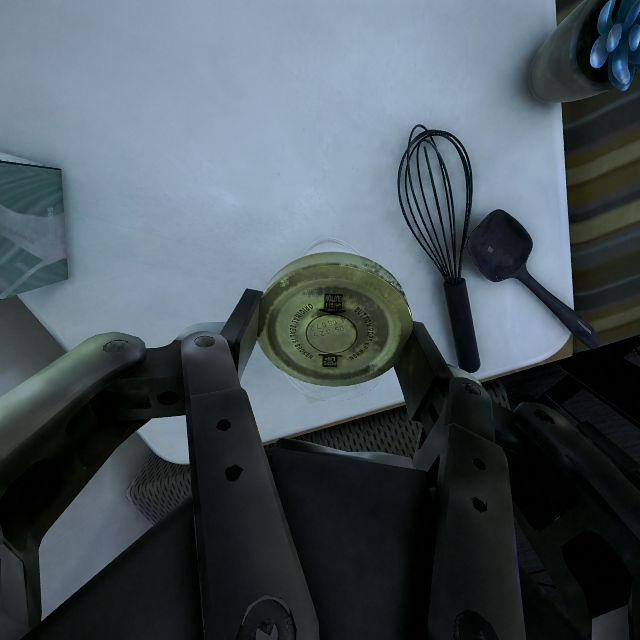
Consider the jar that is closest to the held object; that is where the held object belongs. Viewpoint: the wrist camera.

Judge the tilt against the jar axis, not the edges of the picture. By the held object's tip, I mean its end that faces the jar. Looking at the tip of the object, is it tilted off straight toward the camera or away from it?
Toward

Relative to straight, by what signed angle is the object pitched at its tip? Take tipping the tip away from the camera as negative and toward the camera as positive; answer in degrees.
+13.6°

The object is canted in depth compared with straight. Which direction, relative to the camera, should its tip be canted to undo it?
Away from the camera

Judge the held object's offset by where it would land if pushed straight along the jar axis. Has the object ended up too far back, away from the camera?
No

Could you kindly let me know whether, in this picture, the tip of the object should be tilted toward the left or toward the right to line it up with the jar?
The tip should be tilted toward the left.

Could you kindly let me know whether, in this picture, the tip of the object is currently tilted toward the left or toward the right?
The tip is tilted toward the right.
